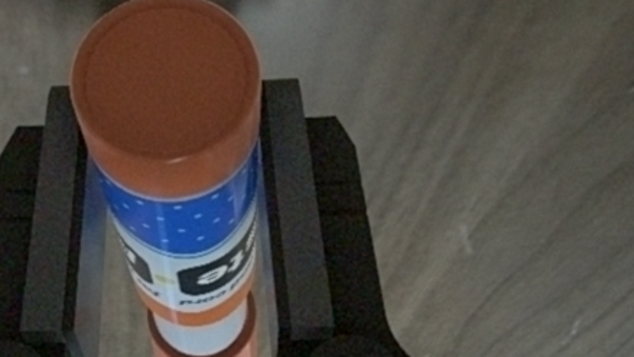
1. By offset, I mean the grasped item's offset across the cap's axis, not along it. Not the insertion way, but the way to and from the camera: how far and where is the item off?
2 mm too close to the camera
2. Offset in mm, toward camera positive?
2 mm
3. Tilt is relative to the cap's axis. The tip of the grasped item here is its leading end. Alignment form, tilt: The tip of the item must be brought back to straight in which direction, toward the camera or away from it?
The tip must be brought back 10° toward the camera.
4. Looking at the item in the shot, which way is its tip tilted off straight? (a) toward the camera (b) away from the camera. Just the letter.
b
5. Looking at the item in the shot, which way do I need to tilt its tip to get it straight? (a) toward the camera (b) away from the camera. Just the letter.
a
